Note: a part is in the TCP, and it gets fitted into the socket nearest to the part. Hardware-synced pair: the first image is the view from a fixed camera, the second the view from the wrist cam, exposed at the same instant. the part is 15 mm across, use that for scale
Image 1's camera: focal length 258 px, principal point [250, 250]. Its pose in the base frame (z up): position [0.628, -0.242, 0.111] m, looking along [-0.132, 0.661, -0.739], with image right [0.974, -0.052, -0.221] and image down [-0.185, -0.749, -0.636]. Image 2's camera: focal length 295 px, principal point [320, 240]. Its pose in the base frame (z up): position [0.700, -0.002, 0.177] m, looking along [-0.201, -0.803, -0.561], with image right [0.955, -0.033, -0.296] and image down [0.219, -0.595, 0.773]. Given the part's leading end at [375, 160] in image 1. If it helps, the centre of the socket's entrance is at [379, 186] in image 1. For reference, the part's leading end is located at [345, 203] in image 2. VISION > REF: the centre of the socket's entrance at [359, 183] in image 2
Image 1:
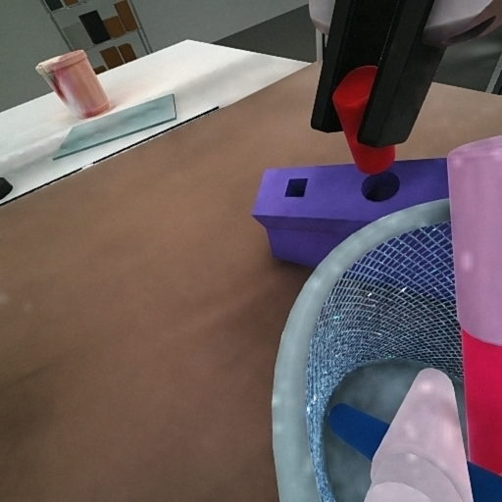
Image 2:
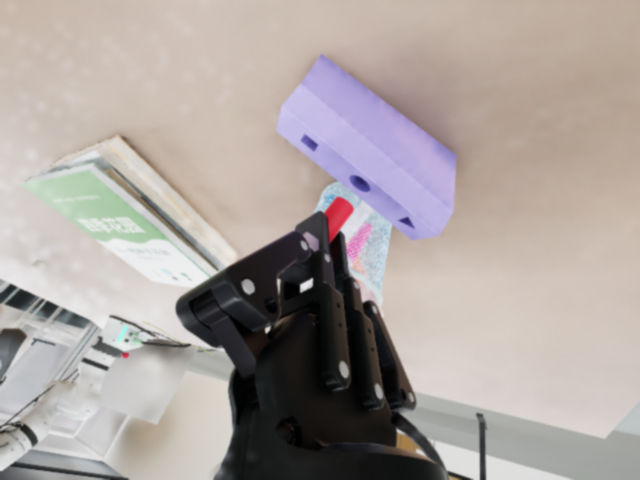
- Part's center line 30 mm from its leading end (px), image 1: [362, 108]
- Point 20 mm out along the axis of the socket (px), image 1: [375, 160]
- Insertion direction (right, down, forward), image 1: [0.49, 0.33, 0.81]
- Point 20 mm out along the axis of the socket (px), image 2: [343, 206]
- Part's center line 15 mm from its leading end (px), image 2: [332, 220]
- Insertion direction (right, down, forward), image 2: [0.56, -0.79, 0.24]
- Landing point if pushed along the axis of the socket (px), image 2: [359, 182]
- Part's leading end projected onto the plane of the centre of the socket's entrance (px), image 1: [379, 183]

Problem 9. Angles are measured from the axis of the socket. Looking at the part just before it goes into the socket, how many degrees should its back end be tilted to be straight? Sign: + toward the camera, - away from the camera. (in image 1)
-3°

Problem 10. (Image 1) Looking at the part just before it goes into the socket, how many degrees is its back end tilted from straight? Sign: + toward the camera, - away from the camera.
+3°

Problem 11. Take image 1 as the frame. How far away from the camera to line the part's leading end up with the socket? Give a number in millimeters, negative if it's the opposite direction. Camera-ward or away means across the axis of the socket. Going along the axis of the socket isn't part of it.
-1.7
